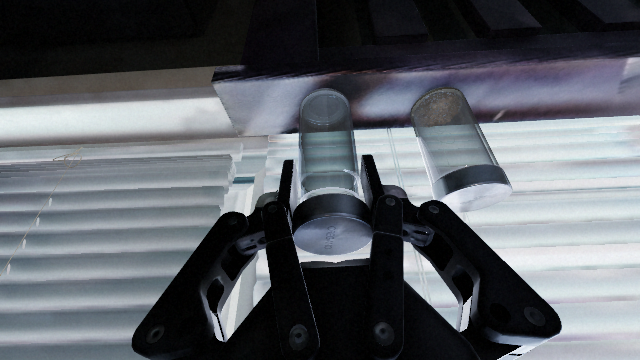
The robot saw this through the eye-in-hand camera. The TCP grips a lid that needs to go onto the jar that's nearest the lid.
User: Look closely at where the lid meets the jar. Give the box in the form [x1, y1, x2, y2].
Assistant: [260, 150, 380, 270]
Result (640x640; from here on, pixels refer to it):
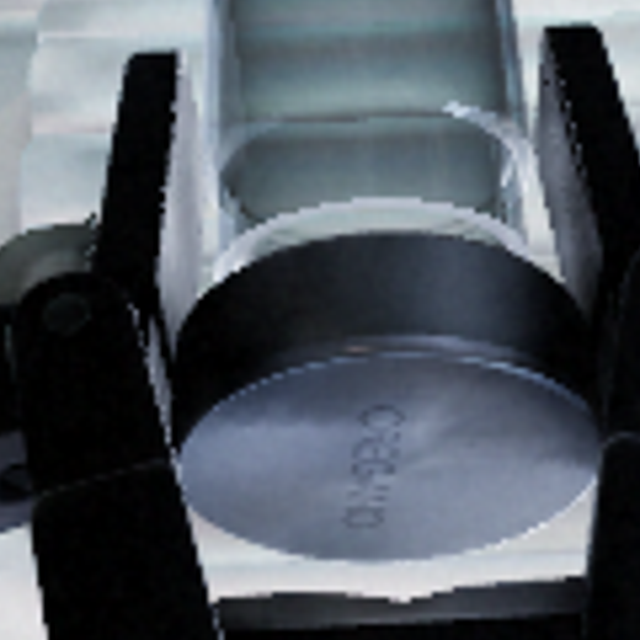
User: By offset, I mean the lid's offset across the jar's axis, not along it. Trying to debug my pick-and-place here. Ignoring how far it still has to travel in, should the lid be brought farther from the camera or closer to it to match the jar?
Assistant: Farther
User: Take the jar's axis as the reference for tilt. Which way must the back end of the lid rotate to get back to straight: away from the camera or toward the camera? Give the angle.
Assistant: Away from the camera, 11.1°
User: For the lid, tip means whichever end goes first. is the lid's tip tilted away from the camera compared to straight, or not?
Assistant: yes
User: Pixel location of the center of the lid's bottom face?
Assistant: (381, 357)
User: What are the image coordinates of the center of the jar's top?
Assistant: (372, 274)
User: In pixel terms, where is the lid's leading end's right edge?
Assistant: (588, 347)
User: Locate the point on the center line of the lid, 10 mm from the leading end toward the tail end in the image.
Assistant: (386, 440)
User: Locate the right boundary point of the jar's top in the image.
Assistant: (530, 267)
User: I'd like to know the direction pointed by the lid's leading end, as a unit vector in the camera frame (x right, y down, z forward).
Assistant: [-0.02, -0.74, 0.67]
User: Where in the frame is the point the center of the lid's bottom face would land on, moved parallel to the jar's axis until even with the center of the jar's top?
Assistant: (374, 226)
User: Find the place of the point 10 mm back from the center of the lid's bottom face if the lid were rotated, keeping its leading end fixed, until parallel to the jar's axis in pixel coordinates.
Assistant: (386, 448)
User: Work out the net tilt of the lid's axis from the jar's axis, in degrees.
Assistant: 11.1°
